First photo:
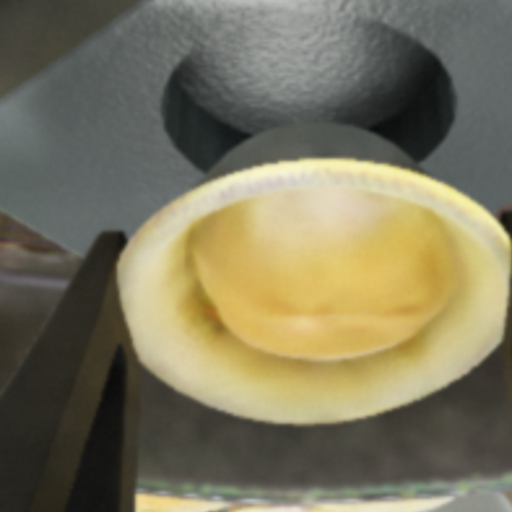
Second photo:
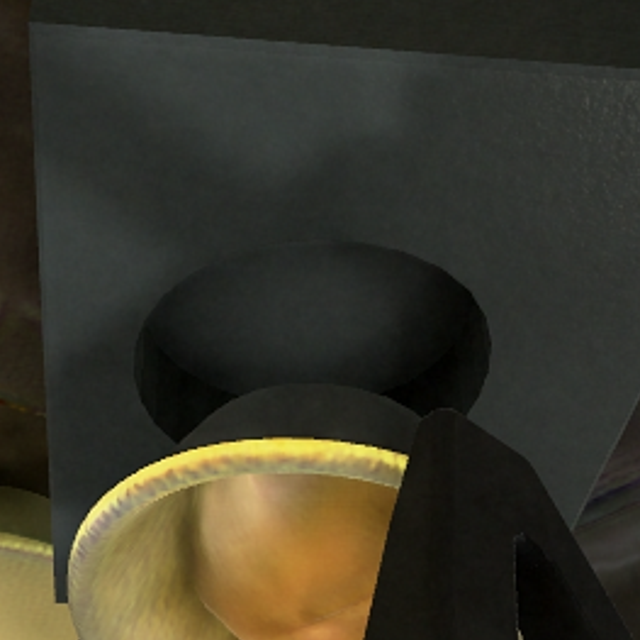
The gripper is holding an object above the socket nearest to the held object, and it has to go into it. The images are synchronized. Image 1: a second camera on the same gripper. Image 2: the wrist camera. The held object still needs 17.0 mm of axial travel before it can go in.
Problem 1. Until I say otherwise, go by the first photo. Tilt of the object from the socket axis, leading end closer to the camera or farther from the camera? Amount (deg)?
9° farther
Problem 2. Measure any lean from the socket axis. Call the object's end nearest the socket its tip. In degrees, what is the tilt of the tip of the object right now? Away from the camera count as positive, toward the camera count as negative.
+9°
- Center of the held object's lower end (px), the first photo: (314, 201)
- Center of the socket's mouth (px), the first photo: (309, 116)
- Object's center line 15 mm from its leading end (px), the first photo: (316, 277)
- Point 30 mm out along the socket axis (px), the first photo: (312, 276)
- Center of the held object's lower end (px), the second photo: (319, 477)
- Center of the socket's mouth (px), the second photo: (313, 373)
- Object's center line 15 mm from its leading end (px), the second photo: (310, 575)
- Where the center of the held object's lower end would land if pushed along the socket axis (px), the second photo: (315, 369)
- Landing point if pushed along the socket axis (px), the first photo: (312, 115)
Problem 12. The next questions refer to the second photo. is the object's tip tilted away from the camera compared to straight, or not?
yes
